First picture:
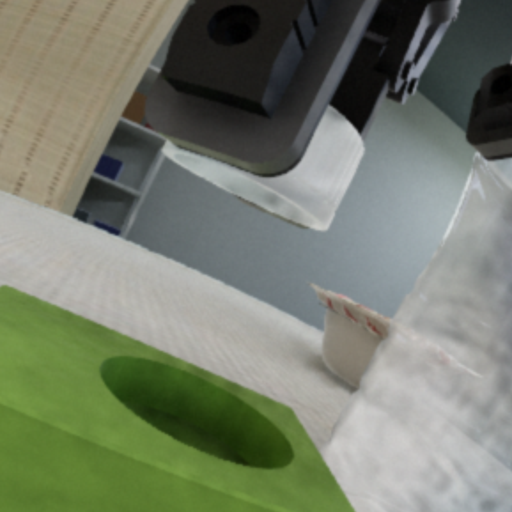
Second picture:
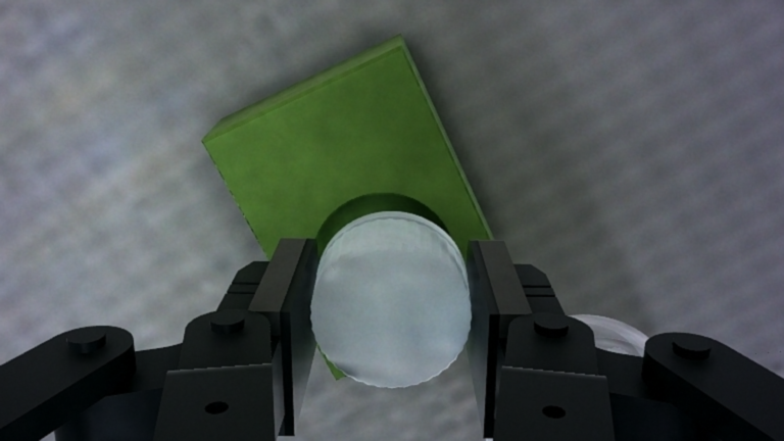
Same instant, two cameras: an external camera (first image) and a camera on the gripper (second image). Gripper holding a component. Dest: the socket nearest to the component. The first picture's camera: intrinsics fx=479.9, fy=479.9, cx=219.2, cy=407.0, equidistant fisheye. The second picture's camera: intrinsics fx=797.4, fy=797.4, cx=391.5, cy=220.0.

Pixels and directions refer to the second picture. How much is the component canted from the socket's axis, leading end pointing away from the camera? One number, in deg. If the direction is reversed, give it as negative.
-0.7

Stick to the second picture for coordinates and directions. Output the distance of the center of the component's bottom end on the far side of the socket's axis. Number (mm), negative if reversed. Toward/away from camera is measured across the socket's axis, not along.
-10.5

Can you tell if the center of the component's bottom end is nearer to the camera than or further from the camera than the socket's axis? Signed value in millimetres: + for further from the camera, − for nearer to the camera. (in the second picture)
-10.5
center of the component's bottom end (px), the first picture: (244, 189)
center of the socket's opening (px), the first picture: (199, 406)
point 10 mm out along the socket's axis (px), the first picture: (225, 354)
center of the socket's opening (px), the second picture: (383, 261)
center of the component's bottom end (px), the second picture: (391, 282)
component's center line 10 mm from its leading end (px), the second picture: (390, 304)
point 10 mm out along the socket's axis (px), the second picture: (382, 278)
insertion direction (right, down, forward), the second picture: [0.00, -0.34, 0.94]
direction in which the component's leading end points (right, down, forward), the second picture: [0.03, -0.35, 0.94]
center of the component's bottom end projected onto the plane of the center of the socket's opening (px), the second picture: (392, 222)
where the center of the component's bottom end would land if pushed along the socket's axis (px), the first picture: (154, 375)
